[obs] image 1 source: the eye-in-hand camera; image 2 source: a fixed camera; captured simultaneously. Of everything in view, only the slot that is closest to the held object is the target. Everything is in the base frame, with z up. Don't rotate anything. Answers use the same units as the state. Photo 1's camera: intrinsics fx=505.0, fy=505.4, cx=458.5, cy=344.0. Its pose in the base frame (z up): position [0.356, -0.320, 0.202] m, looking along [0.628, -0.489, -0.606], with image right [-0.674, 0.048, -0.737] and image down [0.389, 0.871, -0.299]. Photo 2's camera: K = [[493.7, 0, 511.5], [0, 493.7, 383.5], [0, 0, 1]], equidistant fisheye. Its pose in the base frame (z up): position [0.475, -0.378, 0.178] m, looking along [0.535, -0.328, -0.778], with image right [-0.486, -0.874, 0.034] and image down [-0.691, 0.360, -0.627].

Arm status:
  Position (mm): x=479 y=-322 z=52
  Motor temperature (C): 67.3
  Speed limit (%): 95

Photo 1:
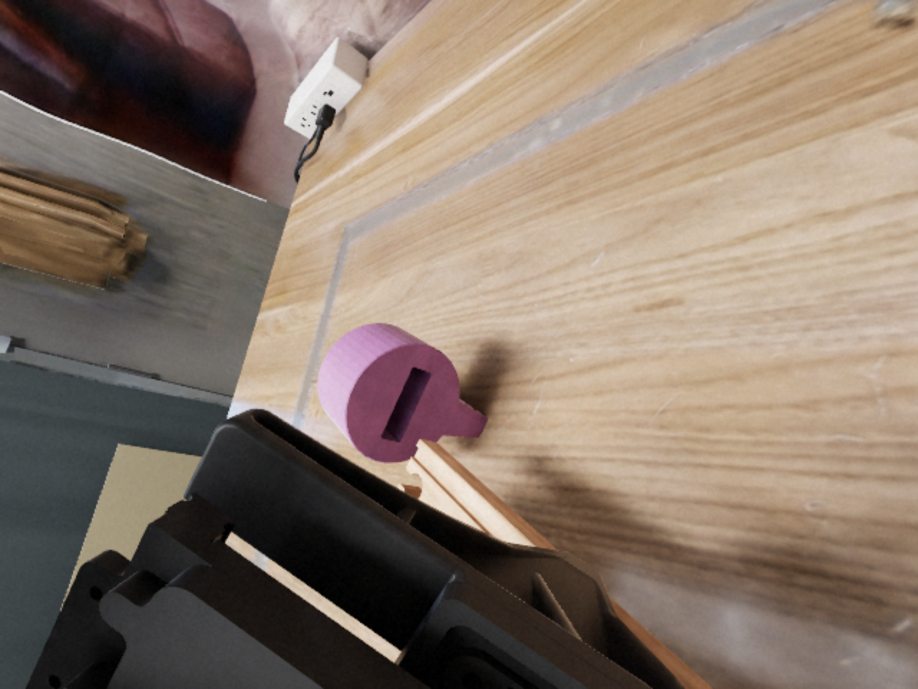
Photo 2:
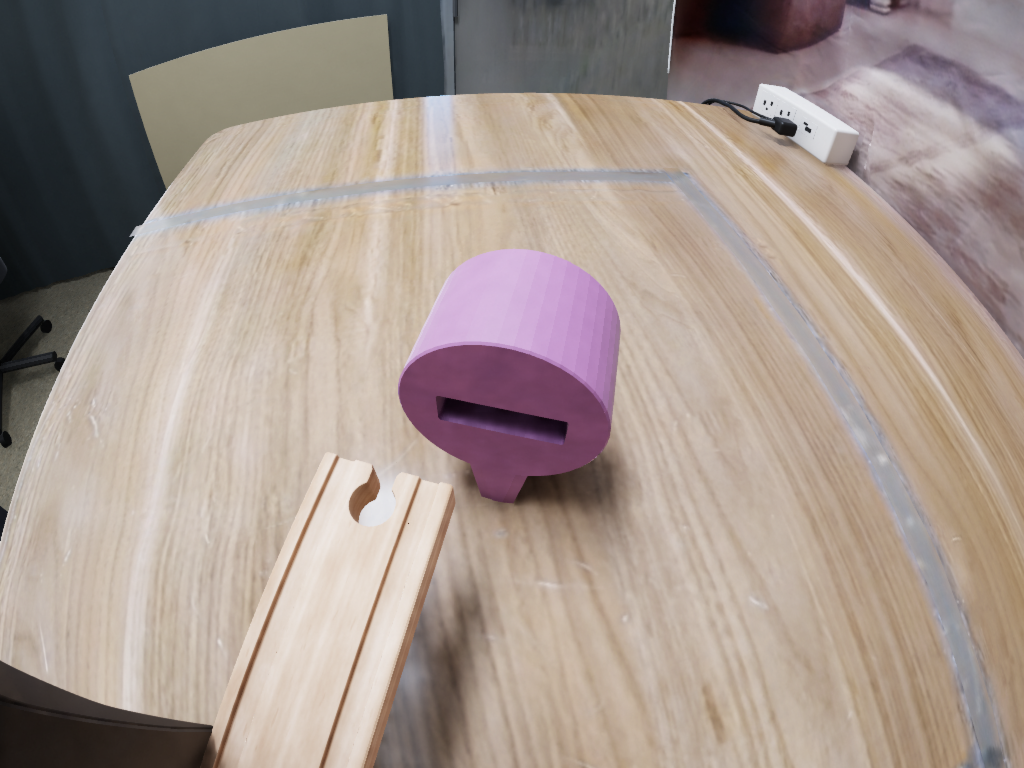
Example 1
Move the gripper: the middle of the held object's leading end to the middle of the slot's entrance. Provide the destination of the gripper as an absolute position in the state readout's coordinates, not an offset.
x=480 y=-358 z=54
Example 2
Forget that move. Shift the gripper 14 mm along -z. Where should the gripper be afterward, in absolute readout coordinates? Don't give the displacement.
x=479 y=-322 z=38
